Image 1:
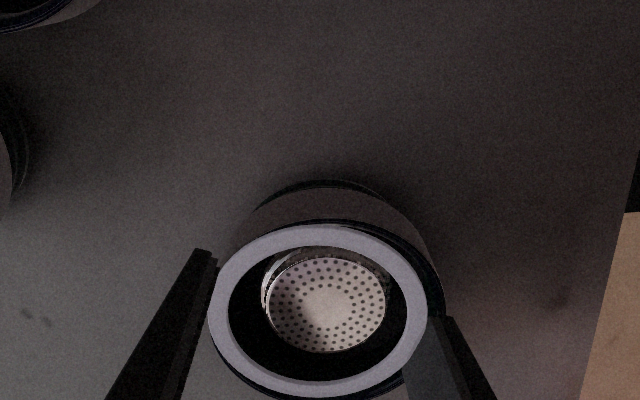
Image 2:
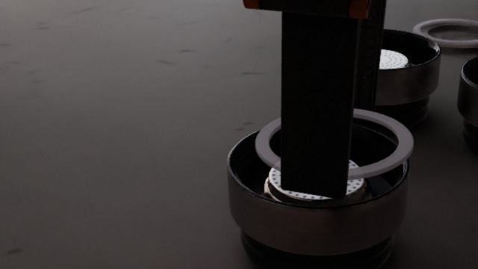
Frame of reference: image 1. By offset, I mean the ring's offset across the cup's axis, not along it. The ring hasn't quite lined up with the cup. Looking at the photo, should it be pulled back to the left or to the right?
It should be pulled back to the right.
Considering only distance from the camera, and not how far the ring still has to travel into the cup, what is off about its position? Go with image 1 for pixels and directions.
It is too close to the camera
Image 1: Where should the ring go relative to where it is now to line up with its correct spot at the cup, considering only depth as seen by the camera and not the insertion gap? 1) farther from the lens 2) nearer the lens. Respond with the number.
1
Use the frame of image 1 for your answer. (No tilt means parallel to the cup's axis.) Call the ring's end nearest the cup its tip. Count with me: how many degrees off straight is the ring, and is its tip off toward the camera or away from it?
2 degrees, toward the camera.
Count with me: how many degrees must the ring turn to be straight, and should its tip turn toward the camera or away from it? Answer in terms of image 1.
2 degrees, away from the camera.
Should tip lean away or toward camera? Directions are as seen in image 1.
away
